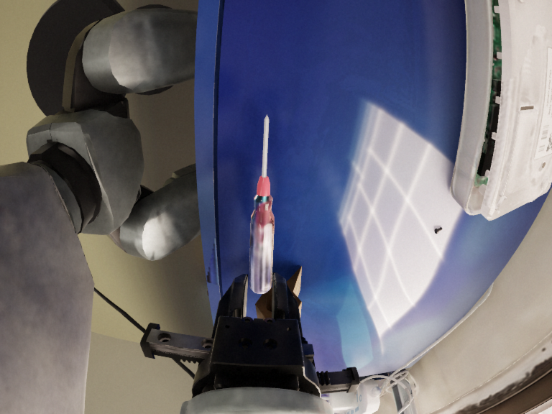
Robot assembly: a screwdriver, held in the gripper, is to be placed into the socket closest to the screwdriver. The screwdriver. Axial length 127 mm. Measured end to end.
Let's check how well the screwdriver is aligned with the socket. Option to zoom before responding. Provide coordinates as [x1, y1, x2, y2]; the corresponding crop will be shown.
[200, 210, 340, 350]
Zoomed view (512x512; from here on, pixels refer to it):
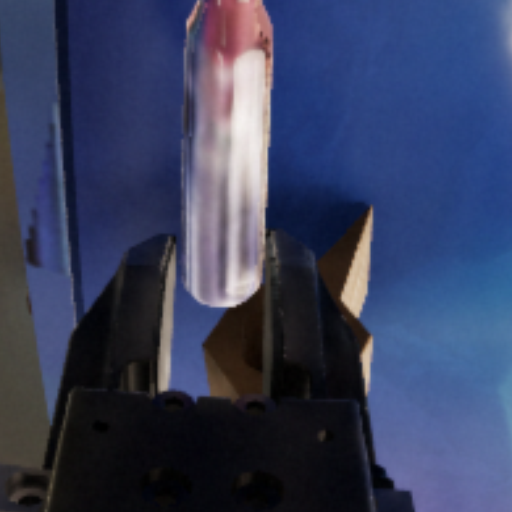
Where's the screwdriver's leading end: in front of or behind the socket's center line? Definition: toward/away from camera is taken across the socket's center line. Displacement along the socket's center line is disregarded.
behind
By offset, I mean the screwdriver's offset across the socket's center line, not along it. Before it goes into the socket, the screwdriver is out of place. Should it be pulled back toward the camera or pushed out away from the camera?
Pulled back
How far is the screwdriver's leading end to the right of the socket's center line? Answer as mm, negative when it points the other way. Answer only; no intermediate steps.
-13
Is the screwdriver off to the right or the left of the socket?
It's off to the left.
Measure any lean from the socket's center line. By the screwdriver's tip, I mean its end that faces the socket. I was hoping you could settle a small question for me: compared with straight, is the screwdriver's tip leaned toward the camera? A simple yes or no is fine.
Yes
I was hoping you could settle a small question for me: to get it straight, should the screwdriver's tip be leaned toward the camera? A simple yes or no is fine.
No
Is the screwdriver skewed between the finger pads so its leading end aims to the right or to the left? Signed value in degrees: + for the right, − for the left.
+0.5
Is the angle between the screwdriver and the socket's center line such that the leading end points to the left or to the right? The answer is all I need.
left
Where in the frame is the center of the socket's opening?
(287, 339)
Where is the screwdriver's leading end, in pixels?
(220, 290)
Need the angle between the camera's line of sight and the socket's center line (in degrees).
34.0
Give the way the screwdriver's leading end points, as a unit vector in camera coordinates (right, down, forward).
[-0.05, 0.92, 0.39]
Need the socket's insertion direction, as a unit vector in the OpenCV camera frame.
[0.03, 0.82, 0.57]
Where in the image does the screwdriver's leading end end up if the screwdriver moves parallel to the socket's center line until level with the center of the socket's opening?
(225, 326)
